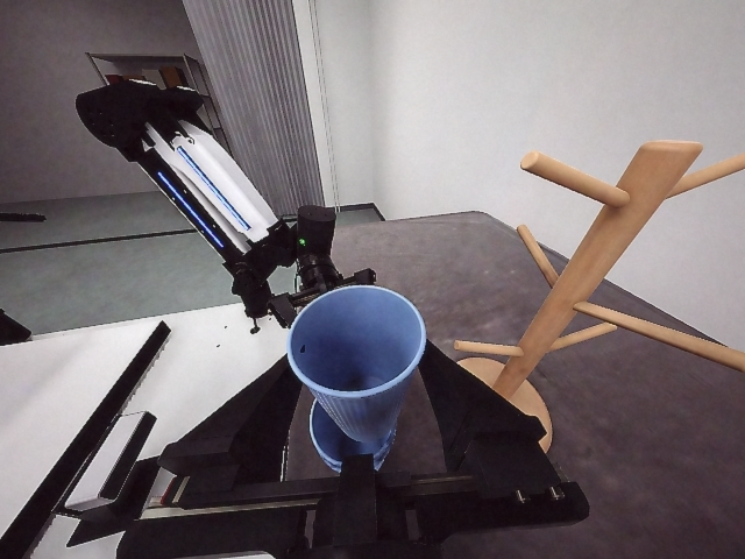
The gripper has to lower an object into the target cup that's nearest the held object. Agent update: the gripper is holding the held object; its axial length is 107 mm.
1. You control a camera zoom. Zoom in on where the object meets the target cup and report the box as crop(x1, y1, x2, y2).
crop(200, 230, 470, 500)
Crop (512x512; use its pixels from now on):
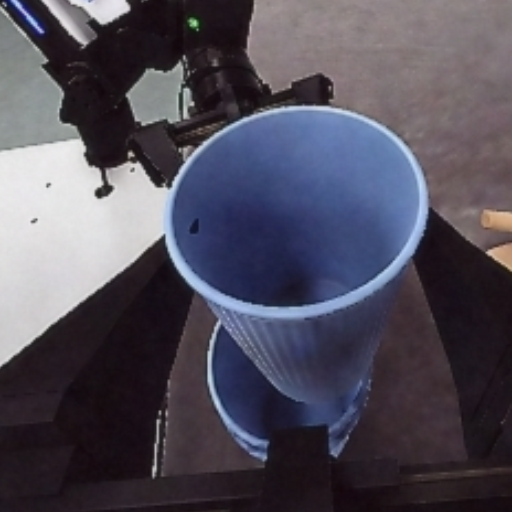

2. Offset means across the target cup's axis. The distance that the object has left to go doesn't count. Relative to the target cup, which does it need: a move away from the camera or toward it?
away

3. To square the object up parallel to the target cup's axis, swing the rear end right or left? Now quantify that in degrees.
Right, 1°

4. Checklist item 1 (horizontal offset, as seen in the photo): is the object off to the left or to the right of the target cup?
Right

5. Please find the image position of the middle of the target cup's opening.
(291, 344)

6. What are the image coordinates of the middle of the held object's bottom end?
(316, 334)

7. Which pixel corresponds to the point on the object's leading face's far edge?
(307, 279)

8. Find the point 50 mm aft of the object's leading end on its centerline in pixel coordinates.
(309, 278)

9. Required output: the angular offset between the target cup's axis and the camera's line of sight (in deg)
22°

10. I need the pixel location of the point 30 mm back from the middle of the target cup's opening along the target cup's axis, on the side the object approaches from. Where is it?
(285, 316)

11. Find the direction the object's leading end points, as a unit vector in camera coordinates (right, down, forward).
[0.05, 0.80, 0.60]

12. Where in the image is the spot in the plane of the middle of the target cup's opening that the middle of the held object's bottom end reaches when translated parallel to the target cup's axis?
(318, 347)
